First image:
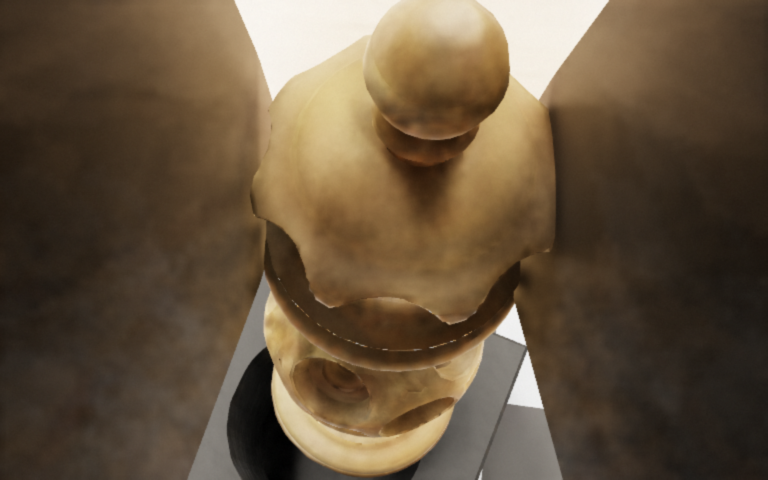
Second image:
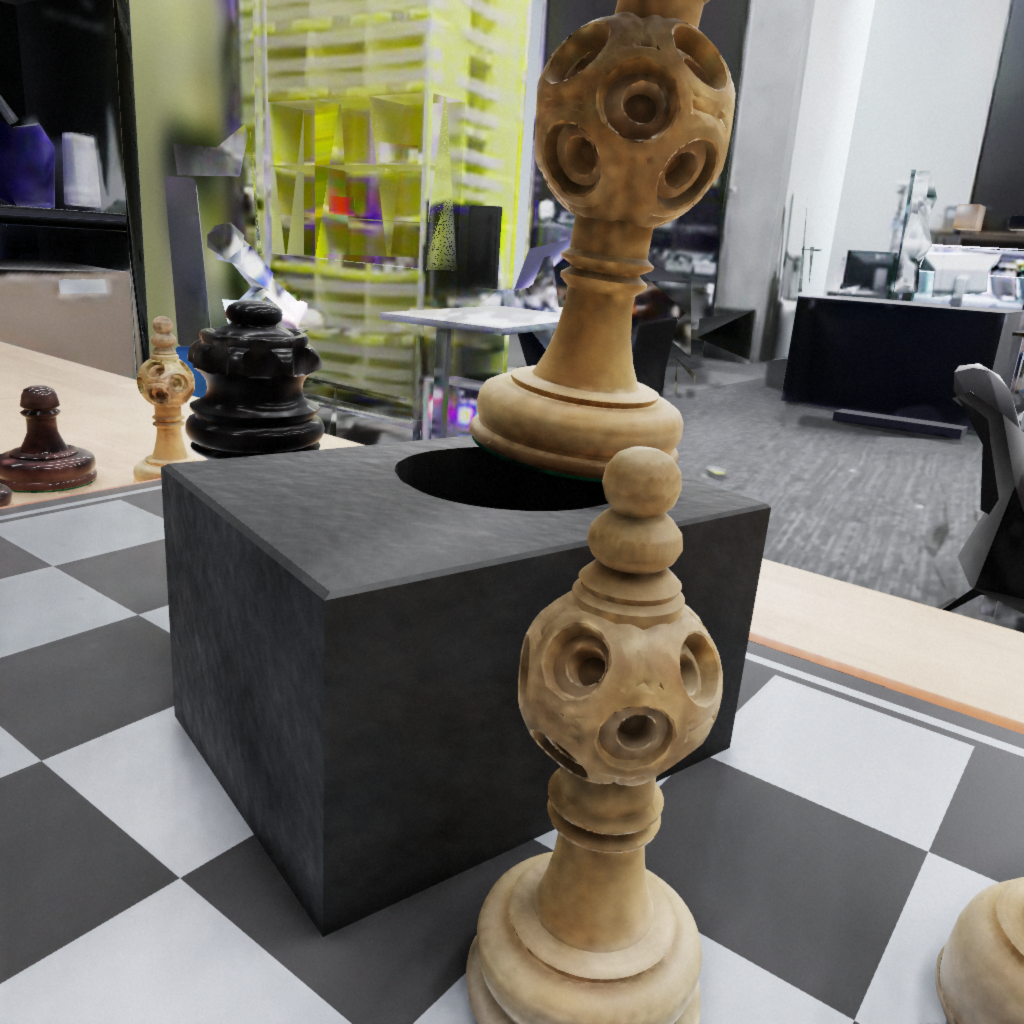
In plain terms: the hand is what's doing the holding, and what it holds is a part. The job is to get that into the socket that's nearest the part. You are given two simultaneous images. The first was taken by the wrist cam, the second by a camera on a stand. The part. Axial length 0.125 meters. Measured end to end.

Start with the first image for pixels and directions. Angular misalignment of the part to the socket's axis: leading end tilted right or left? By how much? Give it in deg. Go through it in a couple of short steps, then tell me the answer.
Leading end at (364, 382)
50 mm back along its center line: (371, 323)
If it were straight, that would be at (342, 327)
The difference has a component of 28.5 px right
At about 6.93 px/mm, that's 28.5 / 6.93 = 4.1 mm
Its back end leans asin(4.1 / 50) = 5° that way, so its leading end points left
Answer: Left, 5 deg

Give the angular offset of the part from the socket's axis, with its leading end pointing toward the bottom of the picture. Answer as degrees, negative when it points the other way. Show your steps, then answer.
Leading end at (364, 382)
50 mm back along its center line: (371, 323)
If it were straight, that would be at (342, 327)
The difference has a component of 3.6 px toward the top of the picture
At about 6.8 px/mm, that's 3.6 / 6.8 = 0.5 mm
Its back end leans asin(0.5 / 50) = 1° that way, so its leading end points toward the bottom of the picture
Answer: +1

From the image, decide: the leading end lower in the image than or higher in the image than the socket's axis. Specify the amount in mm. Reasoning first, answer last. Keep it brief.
Leading end at (364, 382), socket at (327, 419)
Gap along the axis ≈ 4.5 mm
Pushed straight in, it lands at (365, 386)
Its miss has a component of 33.7 px toward the top of the picture
Scale that way ≈ 4.96 px/mm
Offset = 33.7 / 4.96 = 6.8 mm
Answer: Higher, 6.8 mm

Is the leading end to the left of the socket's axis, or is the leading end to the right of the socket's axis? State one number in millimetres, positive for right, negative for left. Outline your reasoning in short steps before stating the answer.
Leading end at (364, 382), socket at (327, 419)
Gap along the axis ≈ 4.5 mm
Pushed straight in, it lands at (365, 386)
Its miss has a component of 38.2 px right
Scale that way ≈ 4.9 px/mm
Offset = 38.2 / 4.9 = 7.8 mm
Answer: +7.8

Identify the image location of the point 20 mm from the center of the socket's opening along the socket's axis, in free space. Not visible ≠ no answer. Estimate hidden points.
(315, 406)

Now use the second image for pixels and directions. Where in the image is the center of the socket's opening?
(512, 474)

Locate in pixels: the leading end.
(572, 450)

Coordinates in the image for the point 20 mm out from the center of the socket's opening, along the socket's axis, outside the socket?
(521, 359)

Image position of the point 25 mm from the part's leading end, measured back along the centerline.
(597, 306)

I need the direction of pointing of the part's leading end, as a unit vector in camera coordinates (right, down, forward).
[-0.15, 0.93, 0.33]

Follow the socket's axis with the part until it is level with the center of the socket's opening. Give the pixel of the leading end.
(569, 475)
